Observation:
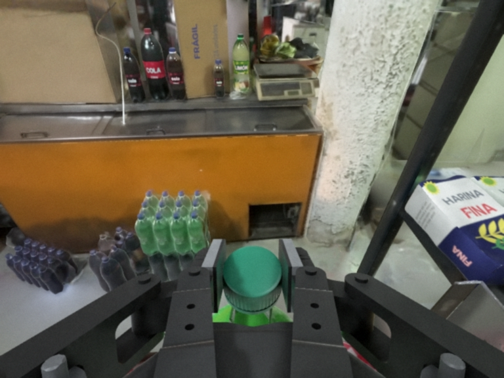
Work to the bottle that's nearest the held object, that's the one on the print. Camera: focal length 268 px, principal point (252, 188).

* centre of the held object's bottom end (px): (252, 285)
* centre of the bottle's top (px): (251, 313)
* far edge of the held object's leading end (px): (253, 261)
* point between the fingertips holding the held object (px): (252, 259)
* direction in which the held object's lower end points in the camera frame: [0.00, 0.77, 0.64]
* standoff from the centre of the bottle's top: 23.9 mm
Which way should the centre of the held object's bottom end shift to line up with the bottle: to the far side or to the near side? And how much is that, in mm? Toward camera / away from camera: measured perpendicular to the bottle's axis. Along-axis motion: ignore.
3.0 mm to the near side
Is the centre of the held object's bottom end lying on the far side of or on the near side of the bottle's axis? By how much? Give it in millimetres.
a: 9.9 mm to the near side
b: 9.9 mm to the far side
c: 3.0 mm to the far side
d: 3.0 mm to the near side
c
